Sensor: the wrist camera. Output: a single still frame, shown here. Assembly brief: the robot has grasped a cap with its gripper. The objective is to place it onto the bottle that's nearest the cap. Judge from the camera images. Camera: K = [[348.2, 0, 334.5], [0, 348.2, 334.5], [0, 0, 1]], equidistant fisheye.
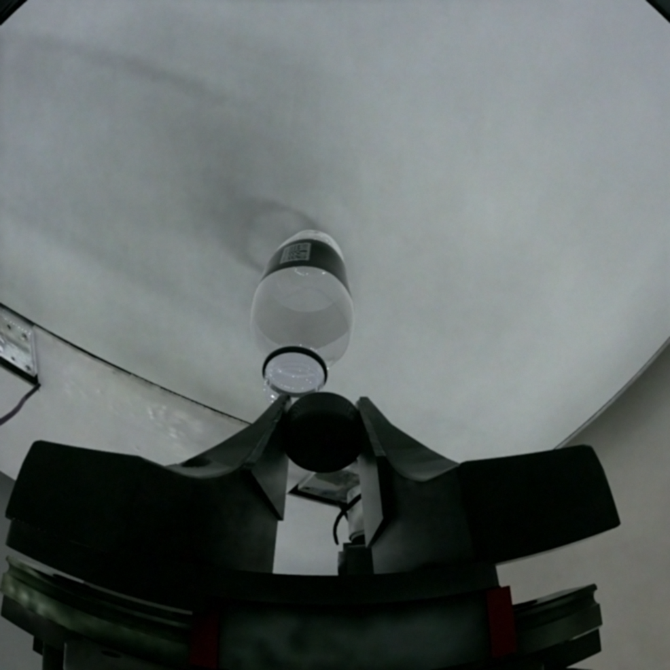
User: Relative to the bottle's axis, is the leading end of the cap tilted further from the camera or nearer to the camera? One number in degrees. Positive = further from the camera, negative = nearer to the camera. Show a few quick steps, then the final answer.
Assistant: If it were straight, the cap would be seen about 51° from end-on
It's seen about 35° from end-on
Its back end leans 51 - 35 = 16° nearer to the camera, so its leading end points further from the camera
=> +16

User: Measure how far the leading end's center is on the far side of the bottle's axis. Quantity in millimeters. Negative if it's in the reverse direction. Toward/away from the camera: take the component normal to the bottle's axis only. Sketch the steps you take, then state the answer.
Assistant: Leading end at (323, 423), bottle at (292, 396)
Gap along the axis ≈ 16.6 mm
Pushed straight on, it lands at (323, 394)
Its miss has a component of 4.6 px nearer to the camera
Scale that way ≈ 1.6 px/mm
Offset = 4.6 / 1.6 = 2.9 mm
=> -2.9
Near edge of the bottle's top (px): (292, 375)
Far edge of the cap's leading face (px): (320, 452)
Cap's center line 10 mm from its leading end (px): (322, 439)
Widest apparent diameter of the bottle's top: 56 px
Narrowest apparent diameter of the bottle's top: 39 px
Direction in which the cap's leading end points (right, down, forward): [-0.01, -0.36, 0.93]
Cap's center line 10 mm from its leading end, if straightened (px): (322, 443)
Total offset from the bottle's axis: 13.9 mm
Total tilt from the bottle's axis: 15°
